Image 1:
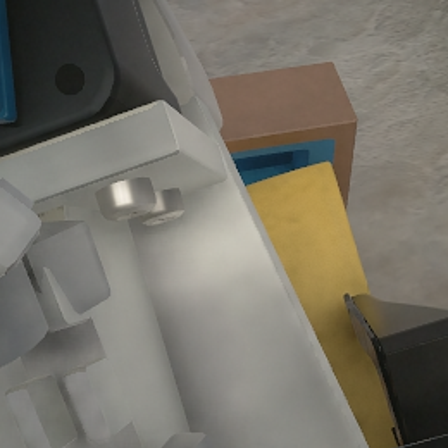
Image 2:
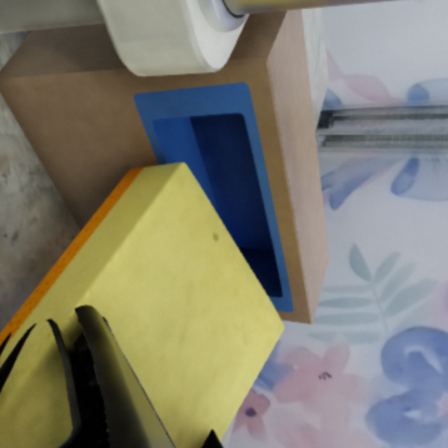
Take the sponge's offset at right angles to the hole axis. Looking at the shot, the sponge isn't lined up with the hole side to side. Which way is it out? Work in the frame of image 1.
Right
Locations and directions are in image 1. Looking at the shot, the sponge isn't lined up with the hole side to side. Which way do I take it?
Left
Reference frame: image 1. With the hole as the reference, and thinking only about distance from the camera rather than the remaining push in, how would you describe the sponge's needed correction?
Closer to the camera
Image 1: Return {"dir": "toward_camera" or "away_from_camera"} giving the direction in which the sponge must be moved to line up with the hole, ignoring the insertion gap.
{"dir": "toward_camera"}
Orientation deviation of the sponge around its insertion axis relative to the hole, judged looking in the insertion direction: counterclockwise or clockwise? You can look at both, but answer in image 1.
counterclockwise
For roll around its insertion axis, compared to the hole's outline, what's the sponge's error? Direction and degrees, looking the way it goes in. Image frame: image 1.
Counterclockwise 14°
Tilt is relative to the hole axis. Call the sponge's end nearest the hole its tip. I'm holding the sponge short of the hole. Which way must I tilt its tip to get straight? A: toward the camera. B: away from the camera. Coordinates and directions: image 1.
B
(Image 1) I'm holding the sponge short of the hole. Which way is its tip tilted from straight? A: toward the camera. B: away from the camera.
A
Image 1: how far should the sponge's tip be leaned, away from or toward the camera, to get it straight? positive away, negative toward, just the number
+13°
